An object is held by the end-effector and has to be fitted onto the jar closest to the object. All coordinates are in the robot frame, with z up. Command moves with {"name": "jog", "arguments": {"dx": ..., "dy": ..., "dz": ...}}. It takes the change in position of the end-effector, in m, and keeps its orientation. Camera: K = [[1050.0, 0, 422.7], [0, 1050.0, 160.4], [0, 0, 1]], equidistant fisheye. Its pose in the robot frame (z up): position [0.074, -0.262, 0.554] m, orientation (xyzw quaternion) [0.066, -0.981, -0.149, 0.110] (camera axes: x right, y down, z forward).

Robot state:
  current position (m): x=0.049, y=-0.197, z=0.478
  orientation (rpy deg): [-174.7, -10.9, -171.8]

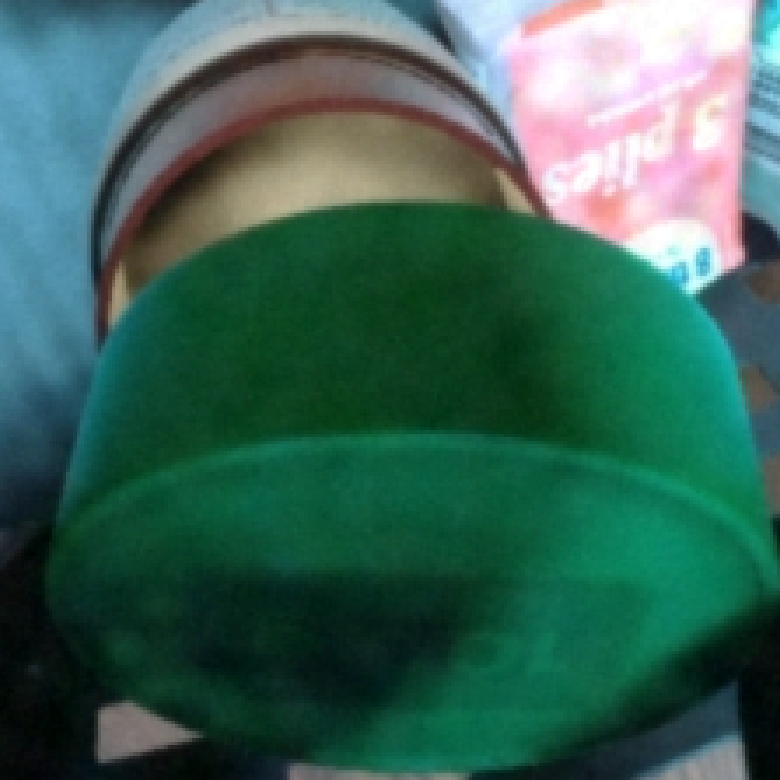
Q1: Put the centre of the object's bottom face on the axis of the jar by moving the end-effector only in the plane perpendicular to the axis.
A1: {"name": "jog", "arguments": {"dx": 0.005, "dy": -0.002, "dz": 0.000}}
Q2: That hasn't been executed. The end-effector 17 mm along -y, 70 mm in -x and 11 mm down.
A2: {"name": "jog", "arguments": {"dx": -0.070, "dy": -0.017, "dz": -0.011}}
